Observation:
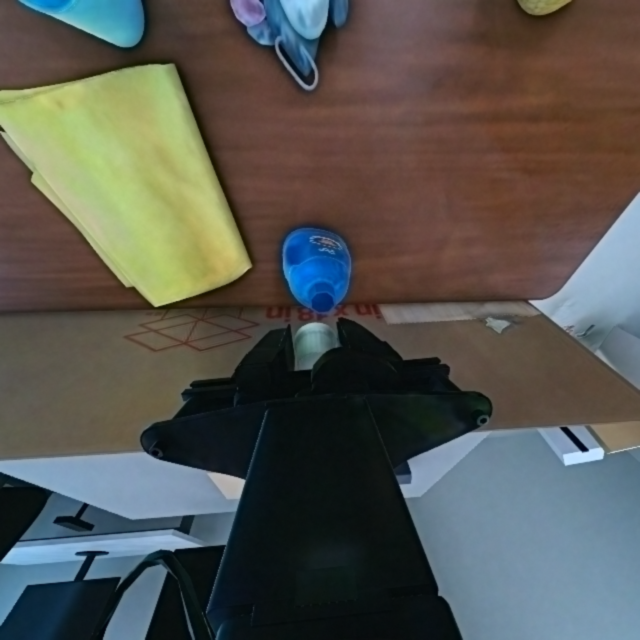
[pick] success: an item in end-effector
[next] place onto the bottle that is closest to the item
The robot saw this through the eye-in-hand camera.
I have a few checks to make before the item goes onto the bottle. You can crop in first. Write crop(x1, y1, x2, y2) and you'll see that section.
crop(250, 270, 370, 390)
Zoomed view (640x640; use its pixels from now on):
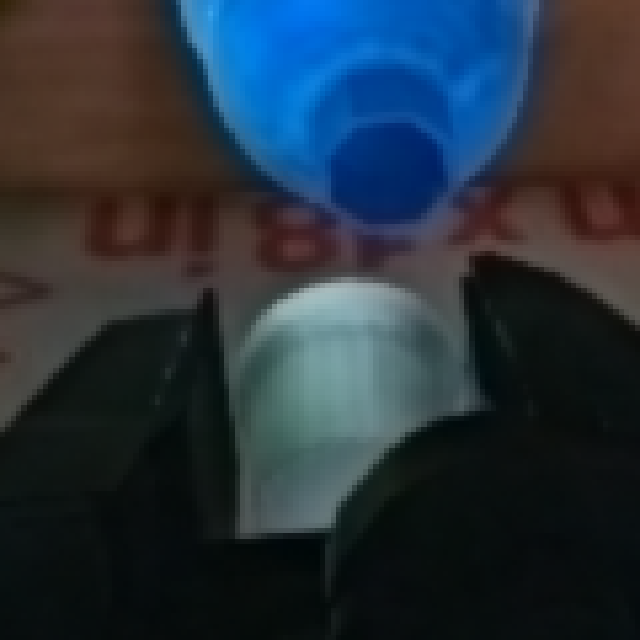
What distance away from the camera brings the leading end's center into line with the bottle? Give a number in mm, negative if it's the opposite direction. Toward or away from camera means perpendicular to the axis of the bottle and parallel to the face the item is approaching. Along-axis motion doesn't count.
-4.8
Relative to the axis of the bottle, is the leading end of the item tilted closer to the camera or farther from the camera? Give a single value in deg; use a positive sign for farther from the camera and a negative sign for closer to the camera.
5.4
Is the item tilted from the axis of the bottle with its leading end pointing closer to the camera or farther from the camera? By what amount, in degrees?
farther, 5.4°
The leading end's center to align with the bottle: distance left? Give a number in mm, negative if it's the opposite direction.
-7.1
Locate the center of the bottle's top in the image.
(387, 174)
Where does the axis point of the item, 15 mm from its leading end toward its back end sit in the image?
(355, 457)
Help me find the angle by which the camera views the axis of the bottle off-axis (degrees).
33.1°
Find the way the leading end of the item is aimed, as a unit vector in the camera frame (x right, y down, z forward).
[-0.06, -0.53, 0.84]
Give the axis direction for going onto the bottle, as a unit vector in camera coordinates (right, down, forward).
[-0.06, -0.61, 0.79]
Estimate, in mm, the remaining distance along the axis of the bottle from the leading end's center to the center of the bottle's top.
32.9 mm
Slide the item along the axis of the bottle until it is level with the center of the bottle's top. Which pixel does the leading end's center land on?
(339, 208)
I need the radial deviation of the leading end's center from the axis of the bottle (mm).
8.6 mm
